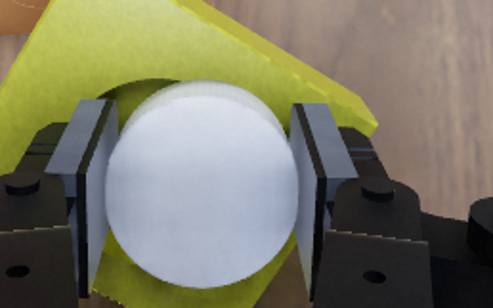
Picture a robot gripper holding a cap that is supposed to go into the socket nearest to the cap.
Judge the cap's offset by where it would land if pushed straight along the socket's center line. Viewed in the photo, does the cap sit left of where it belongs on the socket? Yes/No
No
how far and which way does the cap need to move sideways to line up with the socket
9.2 mm left
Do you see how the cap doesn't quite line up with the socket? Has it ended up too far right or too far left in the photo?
It's ended up too far right.
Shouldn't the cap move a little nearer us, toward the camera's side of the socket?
No
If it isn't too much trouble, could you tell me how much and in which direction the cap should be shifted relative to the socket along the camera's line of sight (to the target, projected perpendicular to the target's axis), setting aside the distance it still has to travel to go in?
4.2 mm away from the camera
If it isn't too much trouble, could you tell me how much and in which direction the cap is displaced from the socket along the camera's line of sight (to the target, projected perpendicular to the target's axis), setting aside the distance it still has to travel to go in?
4.2 mm toward the camera
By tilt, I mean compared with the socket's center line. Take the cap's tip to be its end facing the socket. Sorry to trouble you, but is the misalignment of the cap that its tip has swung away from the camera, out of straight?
Yes
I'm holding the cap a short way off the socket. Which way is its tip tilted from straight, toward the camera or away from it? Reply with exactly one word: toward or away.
away
